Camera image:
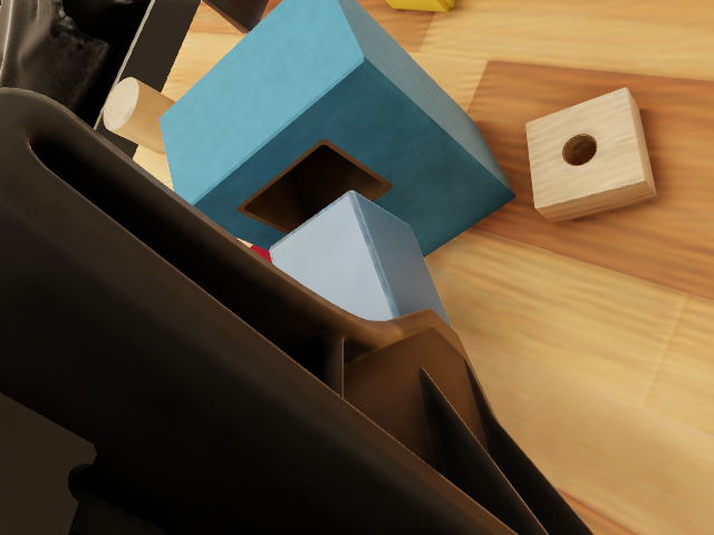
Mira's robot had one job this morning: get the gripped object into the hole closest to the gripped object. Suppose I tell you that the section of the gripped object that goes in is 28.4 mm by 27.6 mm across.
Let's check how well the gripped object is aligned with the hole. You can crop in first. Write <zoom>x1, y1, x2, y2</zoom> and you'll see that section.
<zoom>230, 30, 490, 290</zoom>
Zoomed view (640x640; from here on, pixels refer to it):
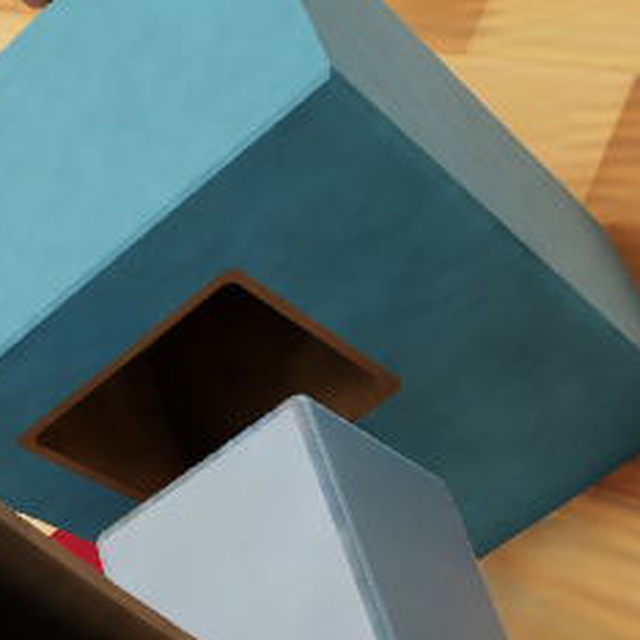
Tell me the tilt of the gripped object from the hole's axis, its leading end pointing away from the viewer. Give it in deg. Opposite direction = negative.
-1
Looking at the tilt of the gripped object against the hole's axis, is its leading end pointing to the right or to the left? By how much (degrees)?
1° right
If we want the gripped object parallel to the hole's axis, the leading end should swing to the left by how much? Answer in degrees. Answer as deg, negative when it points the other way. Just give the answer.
1
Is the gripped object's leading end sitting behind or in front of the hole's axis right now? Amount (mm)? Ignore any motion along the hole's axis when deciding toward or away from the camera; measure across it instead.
2 mm behind
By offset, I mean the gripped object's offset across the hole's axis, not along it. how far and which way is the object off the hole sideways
2 mm right
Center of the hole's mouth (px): (216, 412)
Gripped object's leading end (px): (273, 505)
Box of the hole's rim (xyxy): [29, 278, 390, 522]
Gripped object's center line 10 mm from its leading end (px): (300, 583)
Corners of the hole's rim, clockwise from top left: (29, 440), (230, 278), (390, 386), (204, 522)
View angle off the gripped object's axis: 57°
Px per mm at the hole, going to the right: 9.3
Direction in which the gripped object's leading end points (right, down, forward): [-0.28, -0.82, 0.49]
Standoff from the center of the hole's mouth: 12 mm
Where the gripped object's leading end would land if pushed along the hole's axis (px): (240, 415)
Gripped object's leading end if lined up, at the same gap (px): (248, 503)
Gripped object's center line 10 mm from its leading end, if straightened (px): (302, 582)
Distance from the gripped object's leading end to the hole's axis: 3 mm
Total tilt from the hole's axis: 1°
